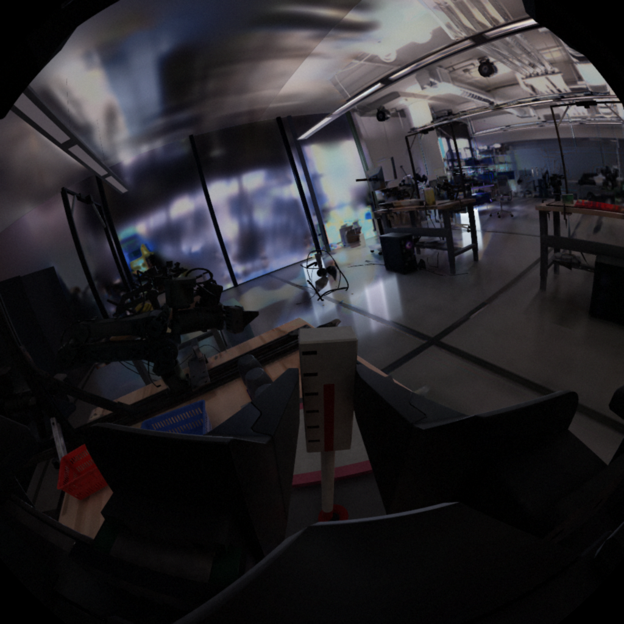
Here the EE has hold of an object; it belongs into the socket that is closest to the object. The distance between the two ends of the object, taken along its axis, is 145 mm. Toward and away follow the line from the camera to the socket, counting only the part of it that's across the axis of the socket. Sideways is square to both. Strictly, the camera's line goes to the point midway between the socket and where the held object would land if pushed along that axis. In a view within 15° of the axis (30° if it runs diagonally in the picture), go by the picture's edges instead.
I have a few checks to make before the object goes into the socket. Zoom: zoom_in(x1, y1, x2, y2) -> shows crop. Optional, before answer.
zoom_in(280, 460, 380, 560)
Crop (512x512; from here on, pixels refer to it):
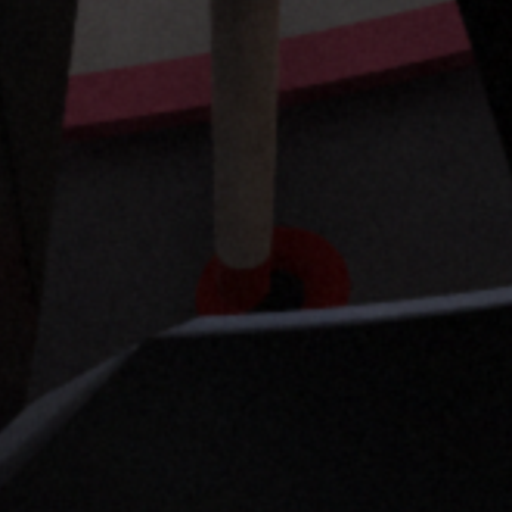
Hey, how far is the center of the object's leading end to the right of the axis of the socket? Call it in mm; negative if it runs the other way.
-3.9
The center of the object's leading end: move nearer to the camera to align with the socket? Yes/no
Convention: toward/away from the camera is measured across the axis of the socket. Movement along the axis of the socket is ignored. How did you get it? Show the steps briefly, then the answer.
Lower end at (242, 297), socket at (272, 291)
Gap along the axis ≈ 6.8 mm
Pushed straight in, it lands at (253, 314)
Its miss has a component of 12.0 px nearer to the camera
Scale that way ≈ 6.02 px/mm
Offset = 12.0 / 6.02 = 2.0 mm
Answer: no
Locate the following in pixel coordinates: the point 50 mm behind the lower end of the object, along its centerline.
(244, 119)
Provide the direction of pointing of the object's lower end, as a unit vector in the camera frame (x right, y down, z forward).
[0.04, 0.92, 0.38]
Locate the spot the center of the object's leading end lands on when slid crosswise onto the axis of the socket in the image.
(262, 274)
